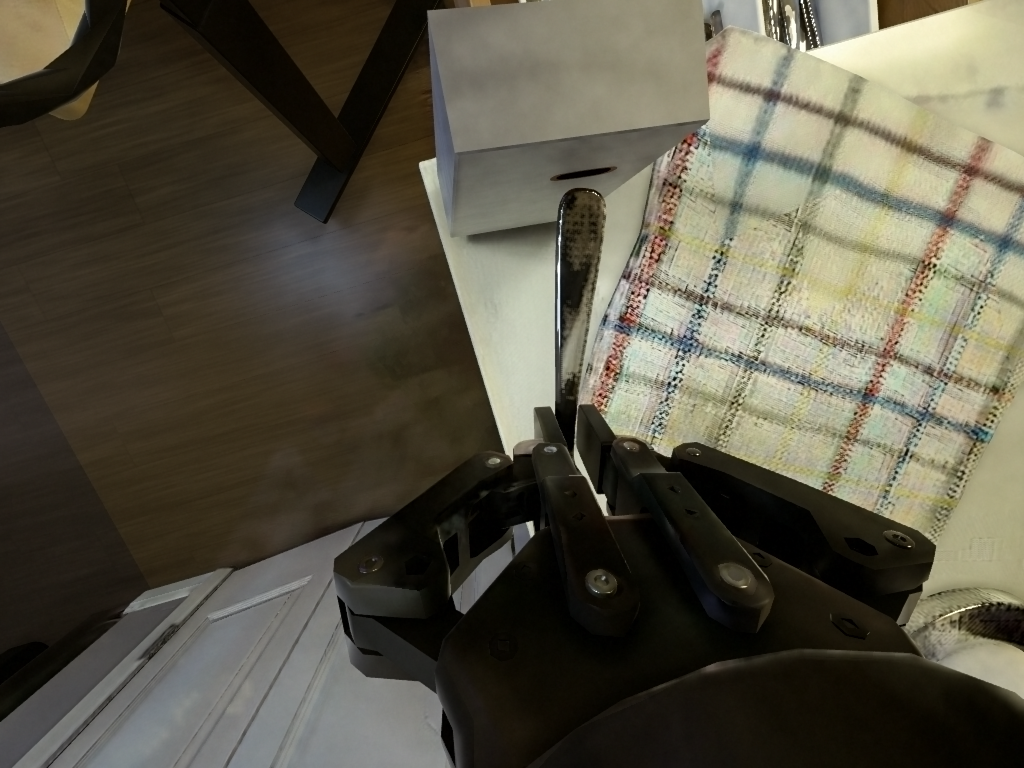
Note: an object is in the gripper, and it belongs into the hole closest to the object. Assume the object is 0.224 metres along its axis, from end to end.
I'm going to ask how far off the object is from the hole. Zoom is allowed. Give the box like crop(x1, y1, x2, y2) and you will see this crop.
crop(490, 120, 760, 390)
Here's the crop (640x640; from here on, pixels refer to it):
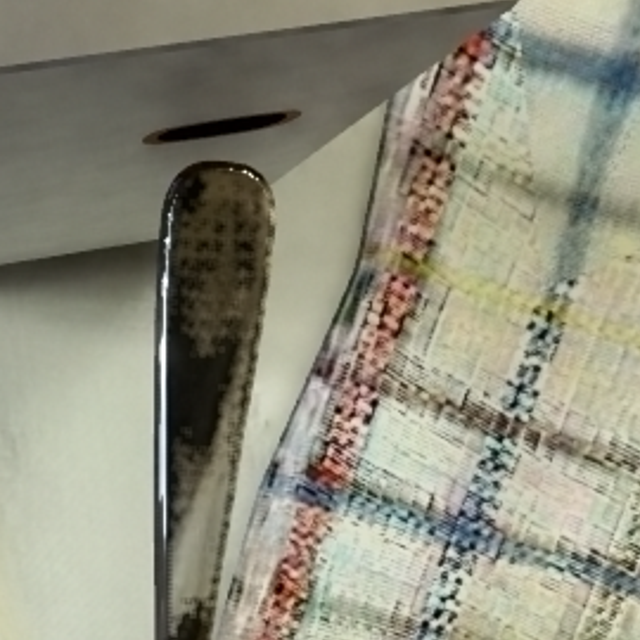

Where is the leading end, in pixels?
[224, 161]

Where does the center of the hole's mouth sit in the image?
[221, 127]

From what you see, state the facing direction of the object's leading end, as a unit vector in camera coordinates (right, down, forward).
[0.05, -0.96, -0.26]

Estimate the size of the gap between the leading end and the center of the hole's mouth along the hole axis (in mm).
4

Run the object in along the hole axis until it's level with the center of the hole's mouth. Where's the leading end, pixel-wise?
[220, 131]

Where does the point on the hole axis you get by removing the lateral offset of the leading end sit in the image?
[225, 157]

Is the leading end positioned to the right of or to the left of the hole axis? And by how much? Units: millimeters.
0 mm

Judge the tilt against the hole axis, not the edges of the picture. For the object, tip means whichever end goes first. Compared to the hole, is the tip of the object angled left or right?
Right.
